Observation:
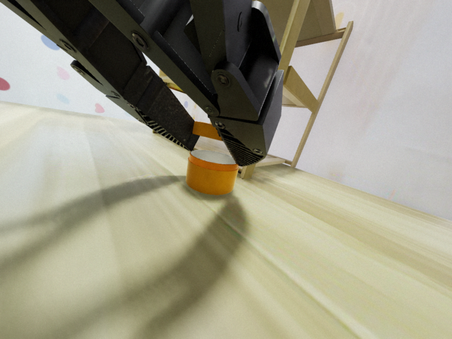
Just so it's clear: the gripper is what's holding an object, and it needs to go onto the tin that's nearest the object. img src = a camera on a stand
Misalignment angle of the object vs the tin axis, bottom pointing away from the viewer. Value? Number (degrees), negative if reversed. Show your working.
If it were straight, the object would be seen about 84° from end-on
It's seen about 89° from end-on
Its top leans 89 - 84 = 5° away from the viewer, so its bottom points toward the viewer
Answer: -5
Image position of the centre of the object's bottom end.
[219, 139]
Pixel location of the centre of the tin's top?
[215, 156]
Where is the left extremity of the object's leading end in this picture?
[192, 133]
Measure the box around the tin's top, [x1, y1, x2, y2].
[189, 149, 239, 164]
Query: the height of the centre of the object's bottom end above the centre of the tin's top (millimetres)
16.5
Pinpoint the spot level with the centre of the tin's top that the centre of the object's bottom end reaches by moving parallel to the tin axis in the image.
[216, 155]
